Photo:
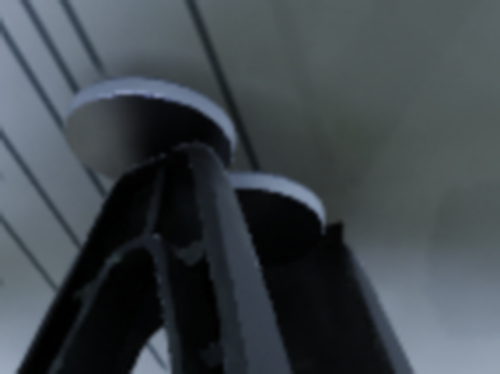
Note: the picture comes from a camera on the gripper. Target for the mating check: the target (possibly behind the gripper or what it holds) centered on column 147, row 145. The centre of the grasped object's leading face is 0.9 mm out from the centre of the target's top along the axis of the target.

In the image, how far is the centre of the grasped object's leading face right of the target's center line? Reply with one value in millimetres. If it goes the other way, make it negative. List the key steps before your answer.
Leading end at (241, 209), target at (147, 145)
Gap along the axis ≈ 0.9 mm
Pushed straight on, it lands at (242, 203)
Its miss has a component of 102.8 px right
Scale that way ≈ 8.44 px/mm
Offset = 102.8 / 8.44 = 12.2 mm
=> +12.2
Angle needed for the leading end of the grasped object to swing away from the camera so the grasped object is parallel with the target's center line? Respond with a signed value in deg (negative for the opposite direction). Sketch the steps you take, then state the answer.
Leading end at (241, 209)
10 mm back along its center line: (241, 282)
If it were straight, that would be at (232, 282)
The difference has a component of 0.7 px towards the camera
At about 3.91 px/mm, that's 0.7 / 3.91 = 0.2 mm
Its back end leans asin(0.2 / 10) = 1° that way, so its leading end points away from the camera
=> -1
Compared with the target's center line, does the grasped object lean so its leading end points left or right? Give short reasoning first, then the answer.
Leading end at (241, 209)
10 mm back along its center line: (241, 282)
If it were straight, that would be at (232, 282)
The difference has a component of 8.8 px right
At about 8.51 px/mm, that's 8.8 / 8.51 = 1.0 mm
Its back end leans asin(1.0 / 10) = 6° that way, so its leading end points left
=> Left
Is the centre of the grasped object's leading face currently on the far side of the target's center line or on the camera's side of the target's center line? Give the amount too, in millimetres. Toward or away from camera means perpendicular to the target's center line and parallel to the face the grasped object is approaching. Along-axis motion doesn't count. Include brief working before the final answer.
Leading end at (241, 209), target at (147, 145)
Gap along the axis ≈ 0.9 mm
Pushed straight on, it lands at (242, 203)
Its miss has a component of 41.9 px away from the camera
Scale that way ≈ 4.5 px/mm
Offset = 41.9 / 4.5 = 9.3 mm
=> Far side, 9.3 mm
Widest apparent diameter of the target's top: 174 px
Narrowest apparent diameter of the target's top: 96 px
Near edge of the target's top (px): (152, 94)
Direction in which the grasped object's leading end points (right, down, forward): [0.03, -0.87, 0.49]
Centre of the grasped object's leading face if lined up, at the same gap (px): (146, 152)
